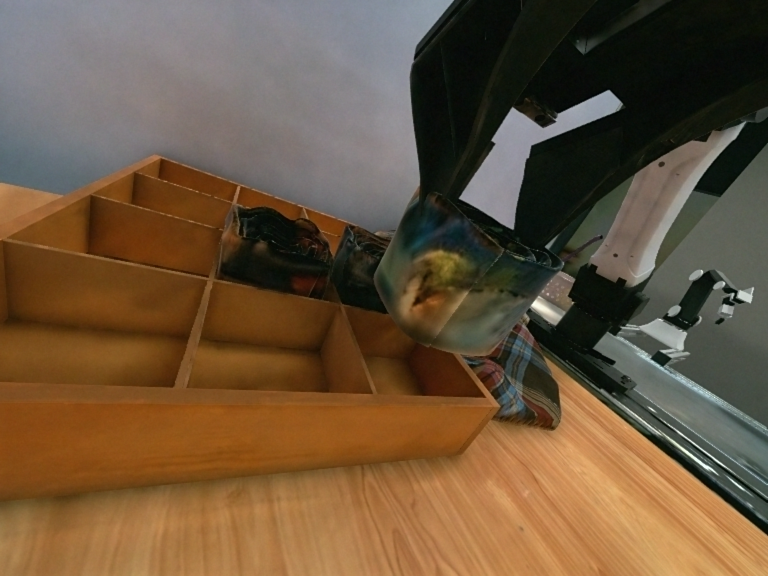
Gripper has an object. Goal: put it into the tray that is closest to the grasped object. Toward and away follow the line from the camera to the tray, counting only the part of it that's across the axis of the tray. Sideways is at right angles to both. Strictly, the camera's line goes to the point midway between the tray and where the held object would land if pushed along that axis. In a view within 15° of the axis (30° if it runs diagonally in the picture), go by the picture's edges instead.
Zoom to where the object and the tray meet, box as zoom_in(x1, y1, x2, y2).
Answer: zoom_in(250, 190, 550, 490)
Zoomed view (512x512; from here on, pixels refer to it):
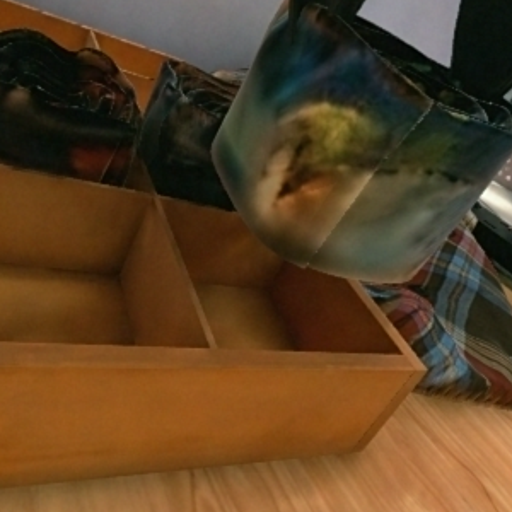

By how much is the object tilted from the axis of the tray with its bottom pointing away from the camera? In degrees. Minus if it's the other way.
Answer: 4

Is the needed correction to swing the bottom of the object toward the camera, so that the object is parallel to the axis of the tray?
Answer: Yes

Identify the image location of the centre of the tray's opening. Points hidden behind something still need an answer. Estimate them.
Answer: (273, 271)

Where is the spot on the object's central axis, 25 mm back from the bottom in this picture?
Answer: (346, 149)

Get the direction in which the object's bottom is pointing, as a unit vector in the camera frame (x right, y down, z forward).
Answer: [-0.42, 0.79, 0.44]

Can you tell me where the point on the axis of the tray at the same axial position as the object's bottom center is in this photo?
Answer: (312, 203)

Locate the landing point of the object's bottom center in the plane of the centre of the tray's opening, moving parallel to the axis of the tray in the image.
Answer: (271, 270)
